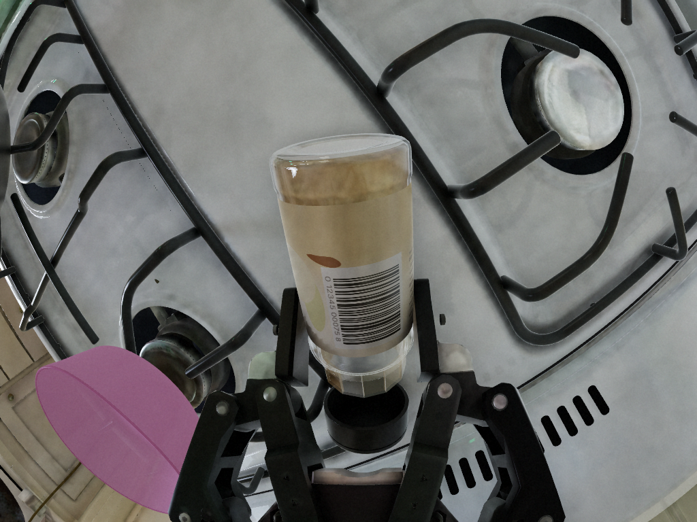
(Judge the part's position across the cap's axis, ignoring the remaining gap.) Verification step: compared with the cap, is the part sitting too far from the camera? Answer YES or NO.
NO
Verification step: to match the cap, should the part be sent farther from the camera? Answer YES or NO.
YES
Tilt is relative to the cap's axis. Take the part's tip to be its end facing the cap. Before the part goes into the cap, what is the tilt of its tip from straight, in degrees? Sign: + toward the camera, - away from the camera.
-12.5°
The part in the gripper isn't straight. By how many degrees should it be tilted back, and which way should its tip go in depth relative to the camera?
12.5°, tip toward the camera
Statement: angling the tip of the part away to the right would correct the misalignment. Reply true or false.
false
